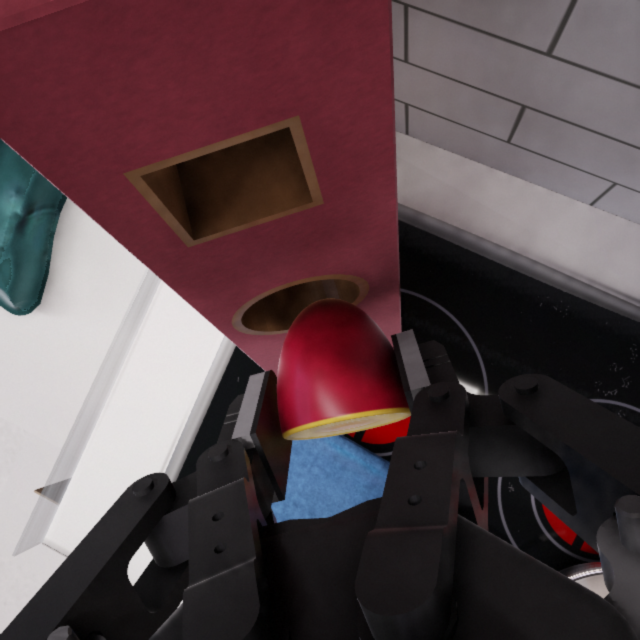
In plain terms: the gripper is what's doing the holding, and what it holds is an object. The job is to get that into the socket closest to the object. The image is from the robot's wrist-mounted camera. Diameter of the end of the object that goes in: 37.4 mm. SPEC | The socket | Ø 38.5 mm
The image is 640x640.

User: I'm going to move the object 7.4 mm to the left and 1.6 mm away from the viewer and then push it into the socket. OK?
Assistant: Not yet. Swing the object's rear end 5 degrees to the right, pivoting on its leading end. Then make that move, and guide it straight in.
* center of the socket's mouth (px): (301, 307)
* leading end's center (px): (323, 300)
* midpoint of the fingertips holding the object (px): (340, 387)
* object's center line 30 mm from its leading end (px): (342, 394)
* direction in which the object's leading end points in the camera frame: [-0.18, -0.94, 0.29]
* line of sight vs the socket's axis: 70 degrees

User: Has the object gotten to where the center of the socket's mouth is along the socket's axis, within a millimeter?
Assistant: yes
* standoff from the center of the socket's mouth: 0.6 mm
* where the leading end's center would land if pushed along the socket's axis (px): (323, 299)
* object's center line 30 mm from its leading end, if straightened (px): (351, 392)
